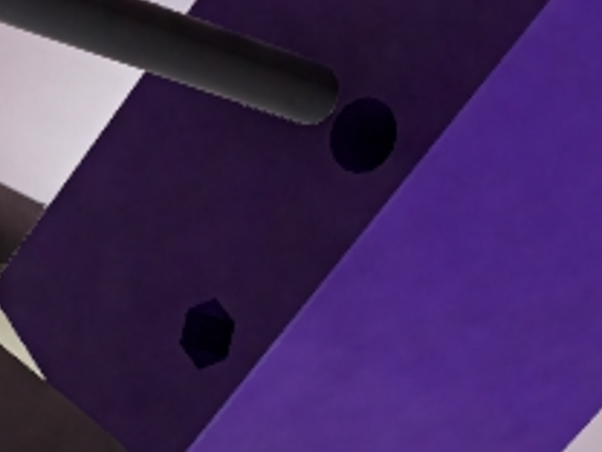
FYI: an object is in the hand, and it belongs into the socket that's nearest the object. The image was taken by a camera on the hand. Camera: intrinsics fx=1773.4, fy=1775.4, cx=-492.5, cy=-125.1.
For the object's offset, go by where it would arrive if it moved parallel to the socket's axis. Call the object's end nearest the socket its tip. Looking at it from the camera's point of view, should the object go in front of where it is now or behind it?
front

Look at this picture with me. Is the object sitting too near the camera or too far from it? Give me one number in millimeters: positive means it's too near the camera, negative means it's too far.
-3.2 mm

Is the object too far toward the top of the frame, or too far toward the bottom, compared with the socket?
Too far toward the top

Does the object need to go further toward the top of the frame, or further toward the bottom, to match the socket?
Further toward the bottom

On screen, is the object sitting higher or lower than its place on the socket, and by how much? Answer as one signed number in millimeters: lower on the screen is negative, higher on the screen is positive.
+2.7 mm
